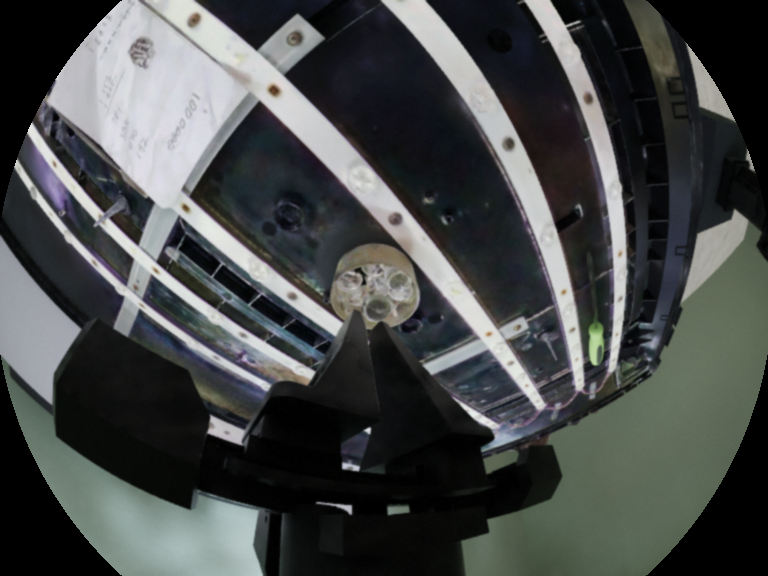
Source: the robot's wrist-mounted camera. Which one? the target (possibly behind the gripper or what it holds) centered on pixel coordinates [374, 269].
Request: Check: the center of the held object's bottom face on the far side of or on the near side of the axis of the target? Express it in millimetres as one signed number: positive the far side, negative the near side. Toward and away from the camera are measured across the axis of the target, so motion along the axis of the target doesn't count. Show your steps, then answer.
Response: Leading end at (376, 307), target at (374, 269)
Gap along the axis ≈ 32.0 mm
Pushed straight on, it lands at (375, 269)
Its miss has a component of 0.0 px to the far side
Scale that way ≈ 1.35 px/mm
Offset = 0.0 / 1.35 = 0.0 mm
=> 0.0
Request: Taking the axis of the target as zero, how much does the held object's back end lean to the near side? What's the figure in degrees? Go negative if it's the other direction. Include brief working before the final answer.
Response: Leading end at (376, 307)
10 mm back along its center line: (379, 318)
If it were straight, that would be at (376, 322)
The difference has a component of 2.8 px to the near side
At about 1.42 px/mm, that's 2.8 / 1.42 = 2.0 mm
Its back end leans asin(2.0 / 10) = 12° that way, so its leading end points to the far side
=> 12
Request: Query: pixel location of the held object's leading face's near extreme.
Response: (375, 293)
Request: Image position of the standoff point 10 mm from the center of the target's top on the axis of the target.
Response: (374, 279)
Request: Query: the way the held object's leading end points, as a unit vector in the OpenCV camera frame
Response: [-0.17, -0.48, 0.86]
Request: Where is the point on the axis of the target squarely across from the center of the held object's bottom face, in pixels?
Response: (374, 307)
